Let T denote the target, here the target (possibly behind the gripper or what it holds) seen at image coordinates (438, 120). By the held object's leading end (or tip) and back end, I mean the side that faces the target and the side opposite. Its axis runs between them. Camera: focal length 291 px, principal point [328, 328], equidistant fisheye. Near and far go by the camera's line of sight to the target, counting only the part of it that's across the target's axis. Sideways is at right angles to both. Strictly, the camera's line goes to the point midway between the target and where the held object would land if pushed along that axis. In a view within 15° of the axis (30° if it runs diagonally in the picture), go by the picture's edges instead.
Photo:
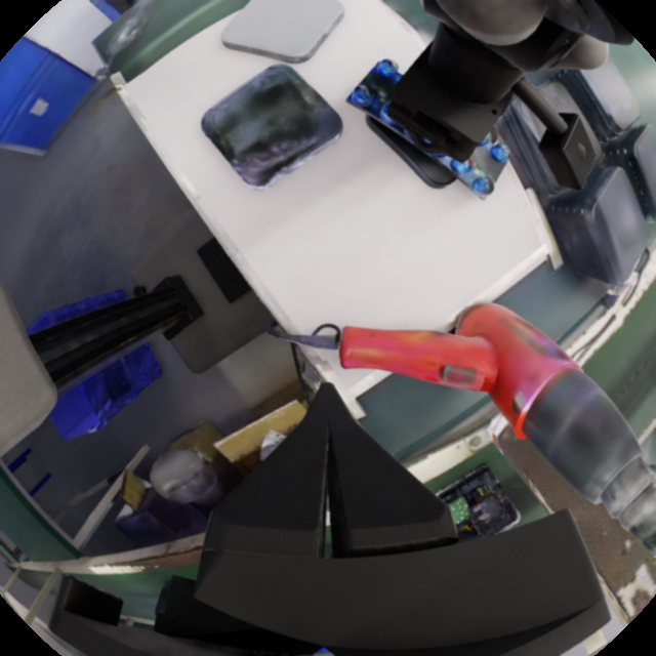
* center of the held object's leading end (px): [433, 127]
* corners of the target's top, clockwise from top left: [360, 111], [431, 62], [503, 135], [442, 192]
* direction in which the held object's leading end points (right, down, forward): [-0.04, -0.29, 0.96]
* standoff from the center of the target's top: 9 mm
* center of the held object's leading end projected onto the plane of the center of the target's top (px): [430, 130]
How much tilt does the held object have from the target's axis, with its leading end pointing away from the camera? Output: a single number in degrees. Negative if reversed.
0
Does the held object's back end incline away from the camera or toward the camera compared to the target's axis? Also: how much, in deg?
0 deg
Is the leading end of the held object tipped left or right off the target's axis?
left
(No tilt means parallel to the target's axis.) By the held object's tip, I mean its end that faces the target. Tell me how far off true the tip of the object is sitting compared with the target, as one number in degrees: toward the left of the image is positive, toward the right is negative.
2°
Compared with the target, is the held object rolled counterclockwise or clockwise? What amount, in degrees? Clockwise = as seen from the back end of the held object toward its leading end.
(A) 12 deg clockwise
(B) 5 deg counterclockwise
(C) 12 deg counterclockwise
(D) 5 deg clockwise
C
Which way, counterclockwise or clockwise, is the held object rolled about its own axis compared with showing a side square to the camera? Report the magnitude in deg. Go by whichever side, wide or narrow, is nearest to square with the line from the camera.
10 deg counterclockwise
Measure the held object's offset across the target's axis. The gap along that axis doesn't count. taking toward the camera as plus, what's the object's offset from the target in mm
+17 mm
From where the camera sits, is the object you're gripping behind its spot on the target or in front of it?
In front
